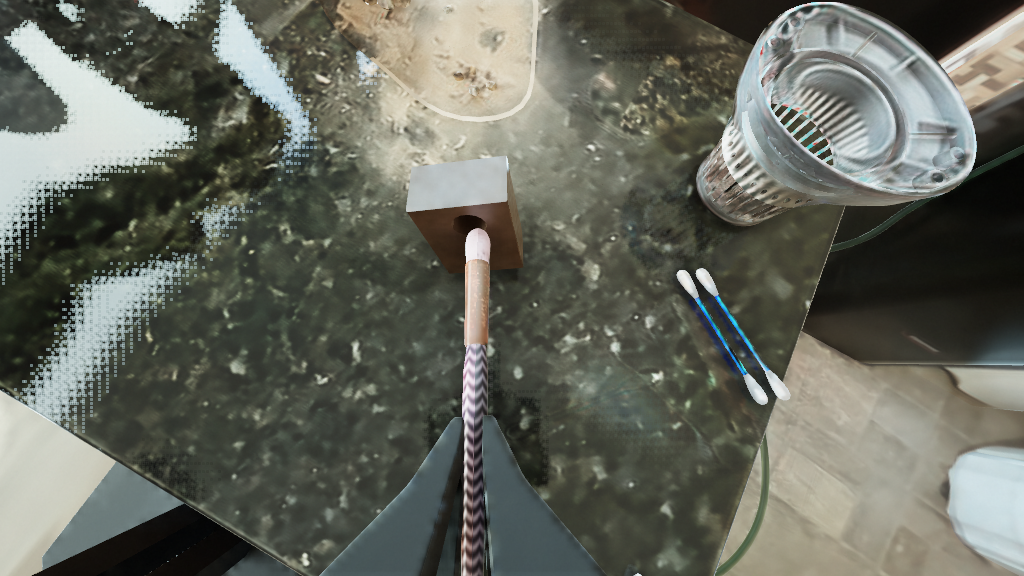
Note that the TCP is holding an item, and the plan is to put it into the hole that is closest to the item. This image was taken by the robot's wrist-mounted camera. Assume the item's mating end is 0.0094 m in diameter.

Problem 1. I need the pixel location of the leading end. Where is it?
[478, 229]
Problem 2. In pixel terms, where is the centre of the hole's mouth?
[469, 225]
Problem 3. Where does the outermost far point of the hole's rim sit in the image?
[468, 235]
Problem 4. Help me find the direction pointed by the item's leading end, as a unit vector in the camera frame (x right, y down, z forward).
[-0.03, -0.90, 0.43]
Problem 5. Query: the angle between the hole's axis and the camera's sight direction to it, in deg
55.5
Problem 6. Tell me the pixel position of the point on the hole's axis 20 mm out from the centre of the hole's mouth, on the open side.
[467, 271]
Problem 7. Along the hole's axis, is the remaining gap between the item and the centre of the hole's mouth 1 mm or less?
yes
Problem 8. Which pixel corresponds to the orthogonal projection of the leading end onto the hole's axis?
[468, 226]
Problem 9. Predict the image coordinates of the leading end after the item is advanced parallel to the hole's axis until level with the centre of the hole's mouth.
[478, 228]
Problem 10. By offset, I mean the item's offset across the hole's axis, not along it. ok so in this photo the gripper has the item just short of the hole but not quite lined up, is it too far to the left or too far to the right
too far to the right
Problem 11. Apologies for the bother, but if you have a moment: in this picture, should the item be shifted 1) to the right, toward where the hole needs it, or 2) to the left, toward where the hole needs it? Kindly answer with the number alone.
2
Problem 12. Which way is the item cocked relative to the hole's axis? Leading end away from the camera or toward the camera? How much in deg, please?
0.9° away
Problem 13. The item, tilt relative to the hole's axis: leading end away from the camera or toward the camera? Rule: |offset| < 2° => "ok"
ok
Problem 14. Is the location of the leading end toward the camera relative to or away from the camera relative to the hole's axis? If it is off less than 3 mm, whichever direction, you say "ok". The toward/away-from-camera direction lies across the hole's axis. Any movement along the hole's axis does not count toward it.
ok
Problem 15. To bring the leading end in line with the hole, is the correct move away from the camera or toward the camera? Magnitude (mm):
1.8 mm toward
